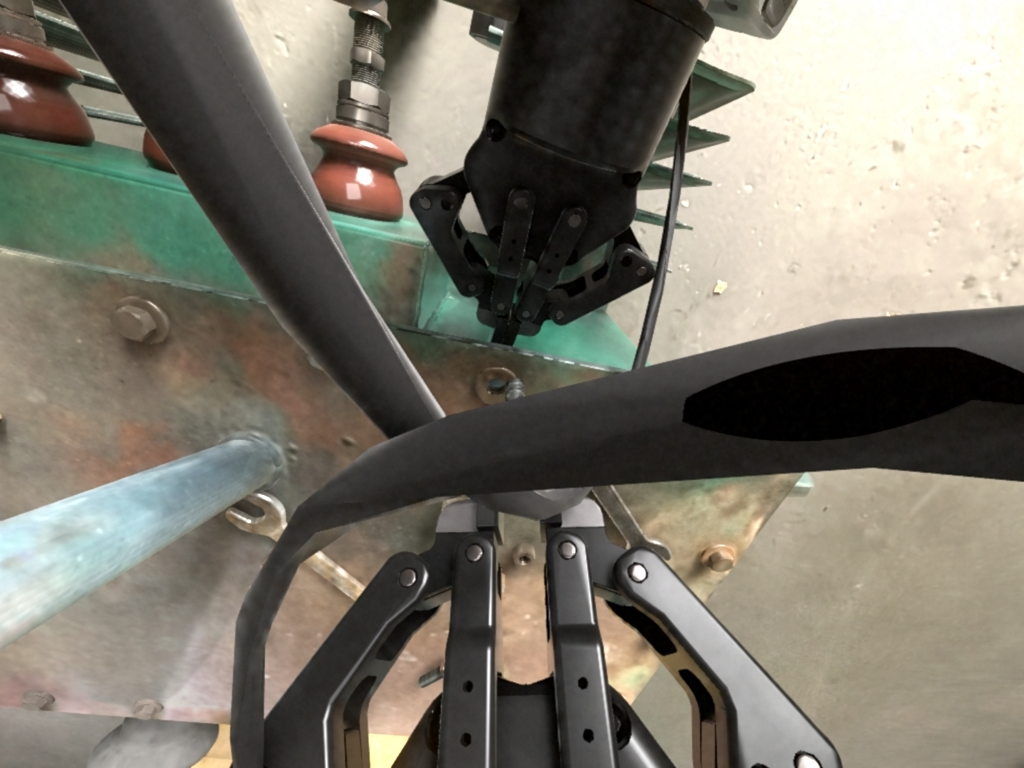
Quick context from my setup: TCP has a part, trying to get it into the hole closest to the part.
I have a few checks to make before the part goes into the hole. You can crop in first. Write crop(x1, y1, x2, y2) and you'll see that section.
crop(470, 320, 580, 430)
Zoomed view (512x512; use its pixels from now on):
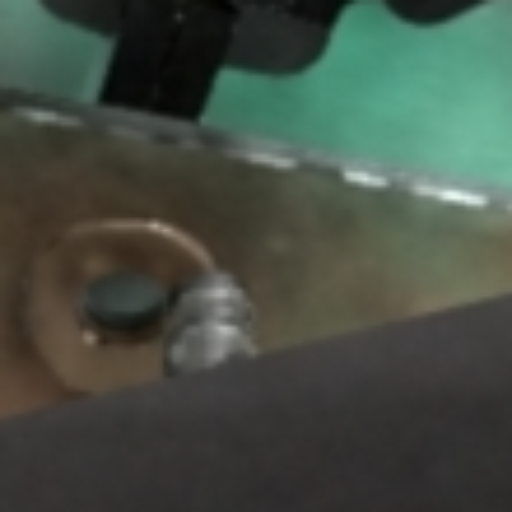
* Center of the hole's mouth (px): [124, 313]
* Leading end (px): [207, 306]
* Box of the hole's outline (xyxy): [76, 271, 172, 355]
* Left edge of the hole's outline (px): [75, 314]
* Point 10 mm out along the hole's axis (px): [123, 357]
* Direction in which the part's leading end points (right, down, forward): [-0.02, -0.52, 0.86]
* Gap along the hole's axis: 26.8 mm
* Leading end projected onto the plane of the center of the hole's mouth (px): [201, 191]
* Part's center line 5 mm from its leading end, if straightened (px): [208, 331]
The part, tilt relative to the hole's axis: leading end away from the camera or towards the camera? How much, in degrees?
Towards, 3 degrees
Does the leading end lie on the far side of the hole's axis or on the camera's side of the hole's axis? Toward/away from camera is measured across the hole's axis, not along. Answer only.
Camera's side
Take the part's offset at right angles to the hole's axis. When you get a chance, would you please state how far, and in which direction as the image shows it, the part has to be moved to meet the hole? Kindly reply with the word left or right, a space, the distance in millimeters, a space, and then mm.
left 8.9 mm
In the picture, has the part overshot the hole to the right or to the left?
It has overshot to the right.
